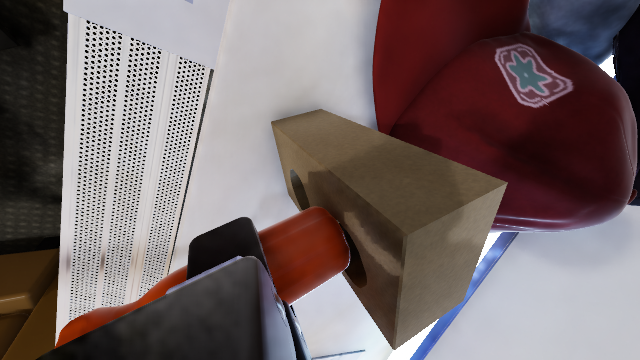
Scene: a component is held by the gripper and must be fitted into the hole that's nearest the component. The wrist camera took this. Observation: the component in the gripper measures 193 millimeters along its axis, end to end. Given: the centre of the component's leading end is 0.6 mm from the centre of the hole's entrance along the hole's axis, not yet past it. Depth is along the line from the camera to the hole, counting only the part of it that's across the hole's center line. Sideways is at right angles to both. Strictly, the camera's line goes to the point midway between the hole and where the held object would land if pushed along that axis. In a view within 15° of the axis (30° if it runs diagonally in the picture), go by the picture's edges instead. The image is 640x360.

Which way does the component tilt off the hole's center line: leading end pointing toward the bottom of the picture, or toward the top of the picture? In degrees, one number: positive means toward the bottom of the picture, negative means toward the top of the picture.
-4

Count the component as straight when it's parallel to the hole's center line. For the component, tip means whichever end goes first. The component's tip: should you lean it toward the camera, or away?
toward

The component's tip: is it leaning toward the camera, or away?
away

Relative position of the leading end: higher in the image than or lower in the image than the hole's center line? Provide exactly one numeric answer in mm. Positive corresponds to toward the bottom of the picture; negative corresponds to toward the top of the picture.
-8.4

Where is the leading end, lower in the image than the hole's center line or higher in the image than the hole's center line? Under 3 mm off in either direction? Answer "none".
higher

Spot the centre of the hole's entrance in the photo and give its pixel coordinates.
(344, 252)

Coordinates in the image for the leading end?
(335, 233)

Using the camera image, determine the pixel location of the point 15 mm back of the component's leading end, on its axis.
(304, 250)

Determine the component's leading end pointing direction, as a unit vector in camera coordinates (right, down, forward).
[0.86, -0.37, 0.35]

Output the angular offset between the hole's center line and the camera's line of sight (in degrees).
73

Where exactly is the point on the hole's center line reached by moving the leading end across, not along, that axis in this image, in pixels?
(343, 252)

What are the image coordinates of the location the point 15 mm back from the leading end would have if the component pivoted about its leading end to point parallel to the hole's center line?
(303, 248)

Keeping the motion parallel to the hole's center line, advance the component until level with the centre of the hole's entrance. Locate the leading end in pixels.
(336, 233)
